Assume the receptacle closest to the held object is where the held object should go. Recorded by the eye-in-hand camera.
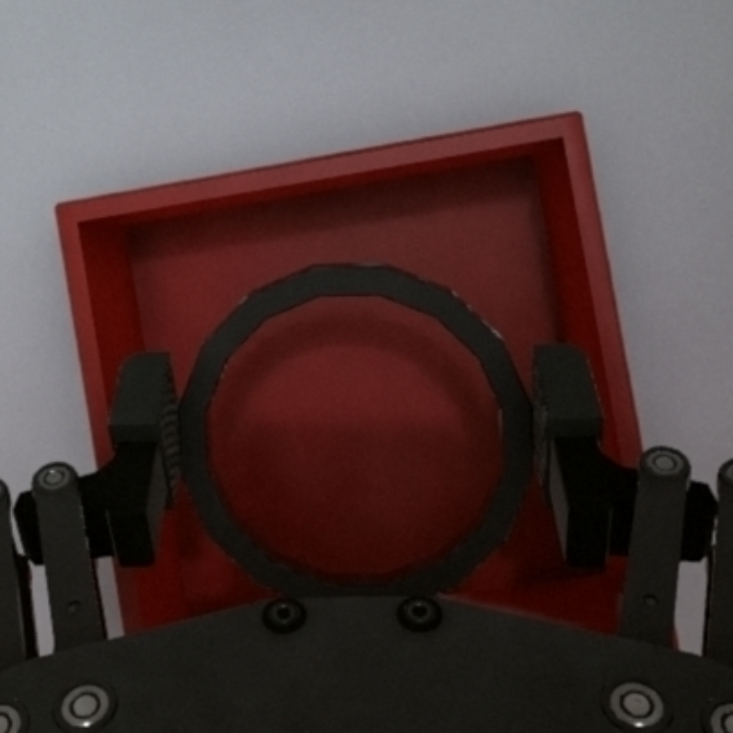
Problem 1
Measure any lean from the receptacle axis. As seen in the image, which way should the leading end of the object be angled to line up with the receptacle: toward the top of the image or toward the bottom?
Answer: bottom
